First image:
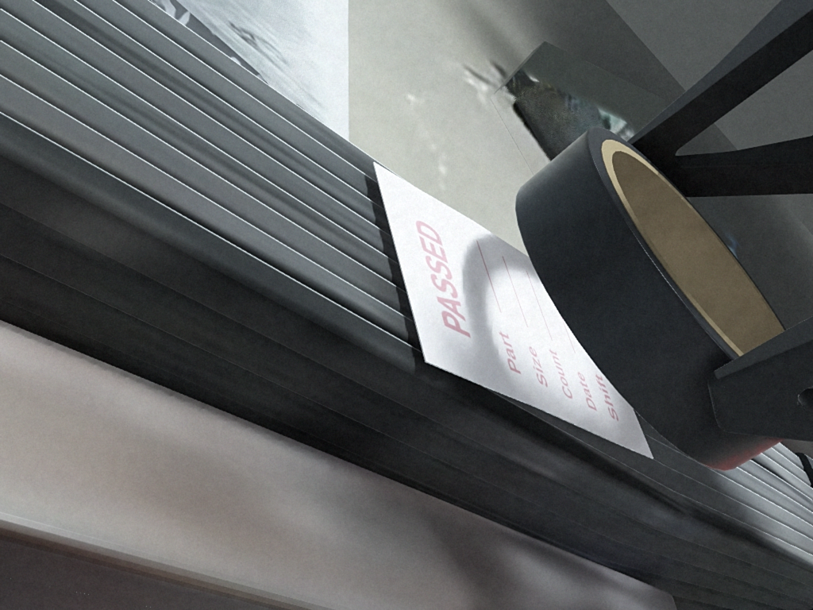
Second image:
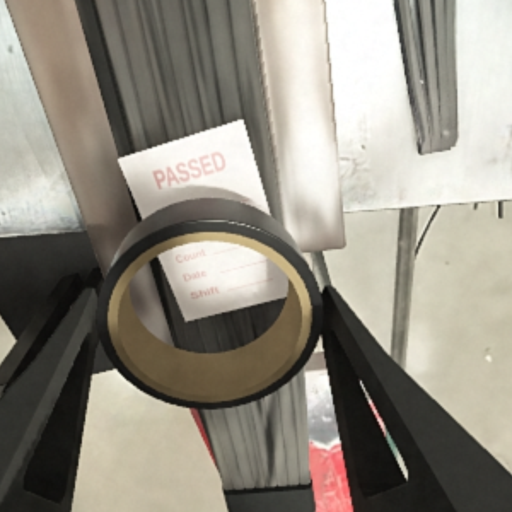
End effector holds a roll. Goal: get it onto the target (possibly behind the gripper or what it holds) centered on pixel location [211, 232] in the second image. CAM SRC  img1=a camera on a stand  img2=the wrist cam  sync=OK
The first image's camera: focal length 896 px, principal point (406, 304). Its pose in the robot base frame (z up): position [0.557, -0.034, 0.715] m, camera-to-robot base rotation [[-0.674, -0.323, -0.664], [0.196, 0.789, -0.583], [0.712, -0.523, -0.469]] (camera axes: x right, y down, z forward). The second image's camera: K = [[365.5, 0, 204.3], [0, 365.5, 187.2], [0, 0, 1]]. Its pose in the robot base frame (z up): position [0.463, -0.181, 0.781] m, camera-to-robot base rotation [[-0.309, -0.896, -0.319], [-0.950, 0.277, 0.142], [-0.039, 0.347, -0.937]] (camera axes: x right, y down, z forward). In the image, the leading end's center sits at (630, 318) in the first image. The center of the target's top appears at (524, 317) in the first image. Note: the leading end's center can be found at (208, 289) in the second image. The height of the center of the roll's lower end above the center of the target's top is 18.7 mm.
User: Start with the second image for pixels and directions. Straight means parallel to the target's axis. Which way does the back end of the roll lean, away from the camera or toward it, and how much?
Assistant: Toward the camera, 2 degrees.
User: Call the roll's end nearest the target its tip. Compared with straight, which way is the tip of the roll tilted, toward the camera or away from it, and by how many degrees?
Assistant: Away from the camera, 2°
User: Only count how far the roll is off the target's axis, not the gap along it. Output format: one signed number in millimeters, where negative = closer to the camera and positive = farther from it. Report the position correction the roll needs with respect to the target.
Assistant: -17.7
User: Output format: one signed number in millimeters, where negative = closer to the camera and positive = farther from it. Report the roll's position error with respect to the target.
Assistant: 17.7
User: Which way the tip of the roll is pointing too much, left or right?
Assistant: It points too much to the left.
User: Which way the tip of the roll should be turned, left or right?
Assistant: It should be turned to the right.
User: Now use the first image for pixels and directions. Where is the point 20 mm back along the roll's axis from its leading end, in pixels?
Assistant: (698, 270)
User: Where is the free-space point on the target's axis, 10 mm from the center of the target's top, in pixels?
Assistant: (556, 296)
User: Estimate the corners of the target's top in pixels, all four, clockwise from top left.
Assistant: (375, 158), (587, 289), (655, 458), (426, 360)
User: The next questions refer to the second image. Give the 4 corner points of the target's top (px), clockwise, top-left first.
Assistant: (116, 158), (243, 118), (294, 296), (185, 322)
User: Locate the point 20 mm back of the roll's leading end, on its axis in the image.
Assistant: (209, 320)
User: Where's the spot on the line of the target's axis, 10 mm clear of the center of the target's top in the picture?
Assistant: (210, 242)
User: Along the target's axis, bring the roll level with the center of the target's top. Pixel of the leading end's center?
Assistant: (209, 265)
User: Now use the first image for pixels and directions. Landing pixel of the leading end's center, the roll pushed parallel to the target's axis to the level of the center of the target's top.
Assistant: (569, 356)
